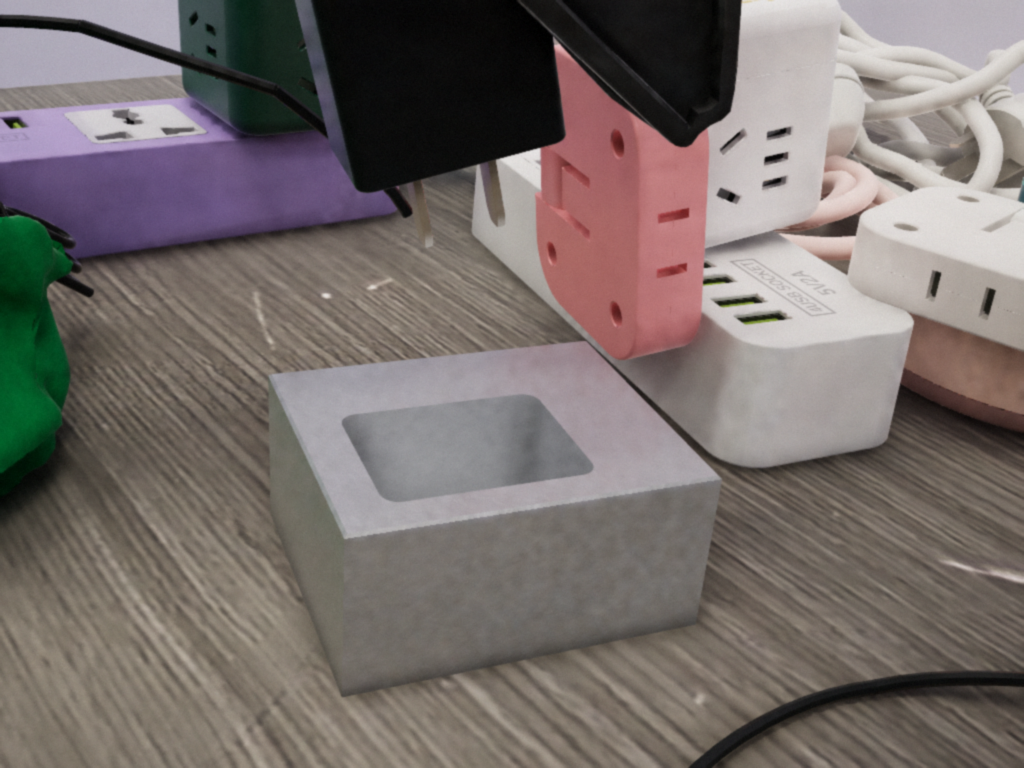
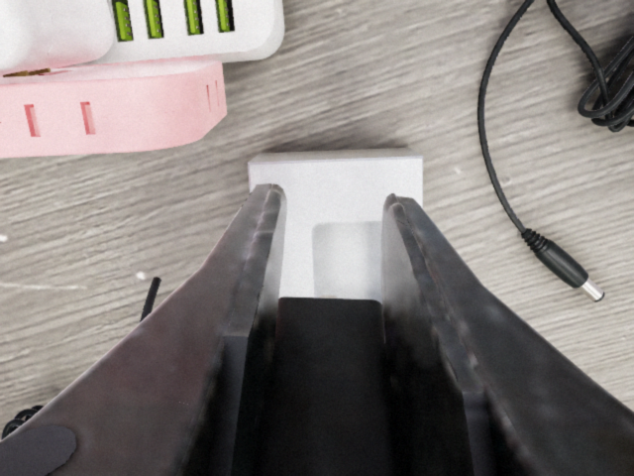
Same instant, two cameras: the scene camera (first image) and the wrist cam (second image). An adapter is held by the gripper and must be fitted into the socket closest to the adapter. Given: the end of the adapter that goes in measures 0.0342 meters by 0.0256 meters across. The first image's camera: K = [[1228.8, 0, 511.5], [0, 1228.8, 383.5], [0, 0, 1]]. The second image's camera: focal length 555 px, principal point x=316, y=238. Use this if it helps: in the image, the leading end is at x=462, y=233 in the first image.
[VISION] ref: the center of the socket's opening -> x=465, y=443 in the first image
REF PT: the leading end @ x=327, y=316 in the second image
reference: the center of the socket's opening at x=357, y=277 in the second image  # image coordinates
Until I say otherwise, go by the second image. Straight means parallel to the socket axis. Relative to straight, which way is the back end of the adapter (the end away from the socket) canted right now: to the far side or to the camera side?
Far side
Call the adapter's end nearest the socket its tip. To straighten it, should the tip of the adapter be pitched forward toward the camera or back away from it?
The tip should be pitched back away from the camera.
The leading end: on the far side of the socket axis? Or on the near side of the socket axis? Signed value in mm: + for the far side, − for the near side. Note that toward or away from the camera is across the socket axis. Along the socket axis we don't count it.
-1.1
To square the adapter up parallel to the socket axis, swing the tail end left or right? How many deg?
right, 1°
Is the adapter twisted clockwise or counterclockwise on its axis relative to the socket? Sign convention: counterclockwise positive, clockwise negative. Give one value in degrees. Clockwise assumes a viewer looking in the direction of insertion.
-4
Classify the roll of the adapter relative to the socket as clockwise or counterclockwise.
clockwise
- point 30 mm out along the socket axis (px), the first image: x=476, y=285
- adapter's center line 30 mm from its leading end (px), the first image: x=429, y=59
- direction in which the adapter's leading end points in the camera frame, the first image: [0.15, 0.84, 0.52]
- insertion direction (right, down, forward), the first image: [-0.08, 0.88, 0.46]
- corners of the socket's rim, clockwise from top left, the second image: x=311, y=223, x=402, y=220, x=402, y=329, x=315, y=332
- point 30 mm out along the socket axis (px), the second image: x=362, y=310
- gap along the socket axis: 35.3 mm
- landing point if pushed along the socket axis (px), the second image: x=328, y=276
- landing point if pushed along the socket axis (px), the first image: x=451, y=416
